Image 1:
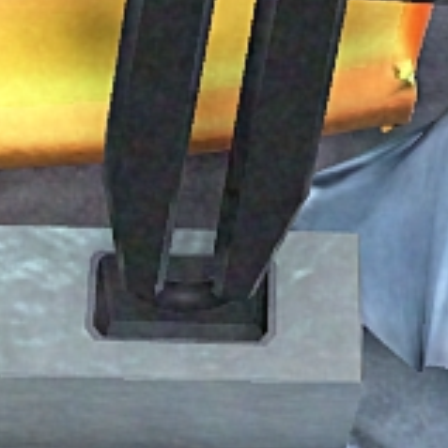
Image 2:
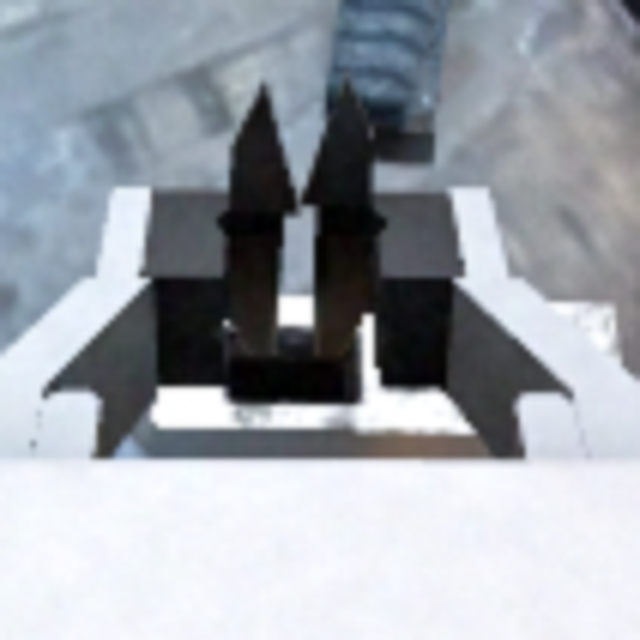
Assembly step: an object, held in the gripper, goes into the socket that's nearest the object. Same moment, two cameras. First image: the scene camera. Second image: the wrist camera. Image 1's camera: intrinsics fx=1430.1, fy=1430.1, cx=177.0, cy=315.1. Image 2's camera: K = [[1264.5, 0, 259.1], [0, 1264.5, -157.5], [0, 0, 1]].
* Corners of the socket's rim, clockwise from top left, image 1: (97, 254), (269, 257), (268, 341), (92, 337)
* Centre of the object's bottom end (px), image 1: (182, 303)
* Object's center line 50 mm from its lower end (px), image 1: (221, 80)

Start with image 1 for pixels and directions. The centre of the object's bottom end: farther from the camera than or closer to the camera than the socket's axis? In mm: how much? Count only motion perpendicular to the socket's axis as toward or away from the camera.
Closer, 2.3 mm
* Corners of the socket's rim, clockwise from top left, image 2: (227, 326), (358, 329), (361, 404), (226, 401)
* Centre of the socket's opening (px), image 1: (181, 297)
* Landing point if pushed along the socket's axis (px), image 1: (183, 312)
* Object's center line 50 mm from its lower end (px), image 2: (297, 254)
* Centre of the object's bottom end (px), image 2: (293, 346)
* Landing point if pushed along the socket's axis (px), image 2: (292, 350)

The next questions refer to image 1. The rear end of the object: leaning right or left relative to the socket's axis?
Right

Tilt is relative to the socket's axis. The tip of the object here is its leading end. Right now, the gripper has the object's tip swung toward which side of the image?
Left
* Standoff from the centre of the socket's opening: 2.9 mm
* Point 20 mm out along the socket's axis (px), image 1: (180, 223)
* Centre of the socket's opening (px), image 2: (293, 364)
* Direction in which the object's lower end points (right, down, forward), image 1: [-0.07, 0.42, 0.90]

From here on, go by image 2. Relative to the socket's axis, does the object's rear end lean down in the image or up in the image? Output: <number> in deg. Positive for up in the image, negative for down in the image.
0
